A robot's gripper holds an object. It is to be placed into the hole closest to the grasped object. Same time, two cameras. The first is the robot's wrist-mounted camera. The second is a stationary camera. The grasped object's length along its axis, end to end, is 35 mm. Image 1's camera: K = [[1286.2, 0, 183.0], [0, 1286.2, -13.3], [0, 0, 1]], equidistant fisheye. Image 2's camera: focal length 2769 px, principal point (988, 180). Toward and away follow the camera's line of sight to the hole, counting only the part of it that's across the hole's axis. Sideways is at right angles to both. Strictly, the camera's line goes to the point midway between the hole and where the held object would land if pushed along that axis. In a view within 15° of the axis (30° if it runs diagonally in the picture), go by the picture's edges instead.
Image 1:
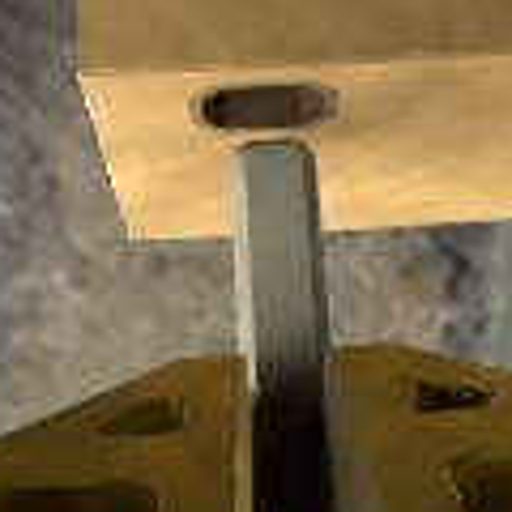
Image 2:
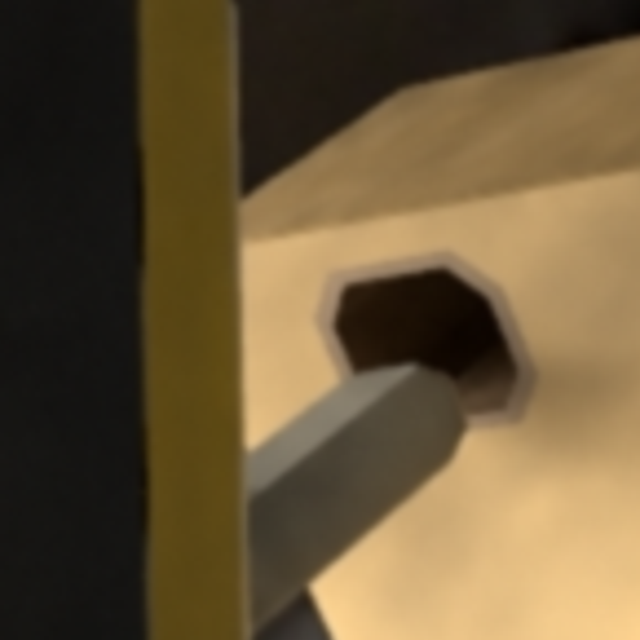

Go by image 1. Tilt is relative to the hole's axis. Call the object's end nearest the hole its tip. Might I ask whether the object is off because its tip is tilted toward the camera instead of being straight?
No

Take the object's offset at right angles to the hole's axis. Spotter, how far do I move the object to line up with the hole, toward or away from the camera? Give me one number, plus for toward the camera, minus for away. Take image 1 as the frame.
+2.0 mm
